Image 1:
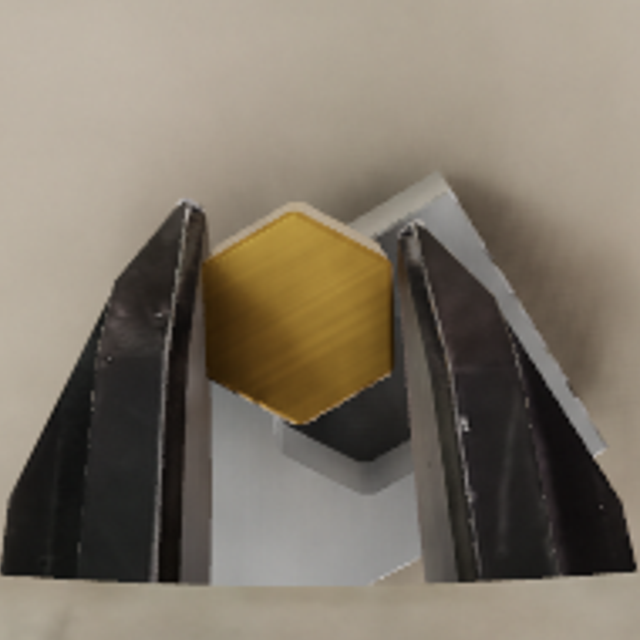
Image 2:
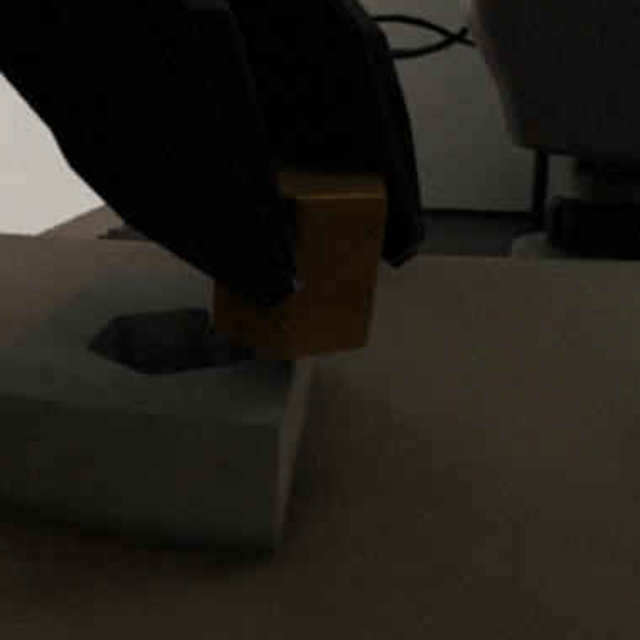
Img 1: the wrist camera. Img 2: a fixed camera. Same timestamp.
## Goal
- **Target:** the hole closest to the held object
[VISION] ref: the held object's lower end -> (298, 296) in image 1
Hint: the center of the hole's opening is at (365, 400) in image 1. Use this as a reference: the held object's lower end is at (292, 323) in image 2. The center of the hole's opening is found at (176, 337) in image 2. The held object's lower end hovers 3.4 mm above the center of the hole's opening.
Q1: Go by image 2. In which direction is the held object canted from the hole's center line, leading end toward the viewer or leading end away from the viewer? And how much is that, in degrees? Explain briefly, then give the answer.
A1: If it were straight, the held object would be seen about 69° from end-on
It's seen about 65° from end-on
Its rear end leans 69 - 65 = 4° toward the viewer, so its leading end points away from the viewer
Final answer: Away, 4°

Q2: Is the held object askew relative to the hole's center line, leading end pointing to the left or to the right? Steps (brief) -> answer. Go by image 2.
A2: Leading end at (292, 323)
20 mm back along its center line: (306, 175)
If it were straight, that would be at (294, 172)
The difference has a component of 10.5 px to the right
At about 8.01 px/mm, that's 10.5 / 8.01 = 1.3 mm
Its rear end leans asin(1.3 / 20) = 4° that way, so its leading end points to the left
Final answer: Left

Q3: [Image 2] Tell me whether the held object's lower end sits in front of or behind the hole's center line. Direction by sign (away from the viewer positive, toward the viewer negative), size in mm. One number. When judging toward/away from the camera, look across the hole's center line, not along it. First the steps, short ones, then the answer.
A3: Image 2: leading end at (292, 323), hole at (176, 337)
Image 1: leading end at (298, 296), hole at (365, 400)
Let g be the gap along the axis, d the offset away from image 2's camera, and s the offset to the right in image 2
s ≈ 15.7 mm
In image 2 it looks 1.3 mm out along the axis: 0.93 g + 0.38 d - 0.04 s = 1.3
In image 1 it looks -6.6 mm across the axis (right is positive): -0.8 d - 0.59 s = -6.6
Solving: g = 3.4 mm, d = -3.3 mm
Final answer: -3.3

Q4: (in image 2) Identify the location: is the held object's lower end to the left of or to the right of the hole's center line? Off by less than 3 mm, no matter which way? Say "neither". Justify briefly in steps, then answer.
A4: Leading end at (292, 323), hole at (176, 337)
Gap along the axis ≈ 3.4 mm
Pushed straight in, it lands at (292, 346)
Its miss has a component of 116.0 px to the right
Scale that way ≈ 7.37 px/mm
Offset = 116.0 / 7.37 = 15.7 mm
Final answer: Right

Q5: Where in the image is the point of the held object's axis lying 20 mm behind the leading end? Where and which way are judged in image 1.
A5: (296, 319)

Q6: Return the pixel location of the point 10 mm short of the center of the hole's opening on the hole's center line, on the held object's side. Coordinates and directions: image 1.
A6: (368, 426)

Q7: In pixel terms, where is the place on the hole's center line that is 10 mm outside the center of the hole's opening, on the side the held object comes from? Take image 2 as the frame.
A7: (173, 268)

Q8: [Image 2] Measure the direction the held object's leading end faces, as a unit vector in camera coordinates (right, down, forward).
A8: [-0.06, 0.97, 0.25]

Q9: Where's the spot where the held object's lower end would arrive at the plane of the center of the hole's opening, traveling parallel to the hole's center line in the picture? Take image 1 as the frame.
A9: (298, 289)
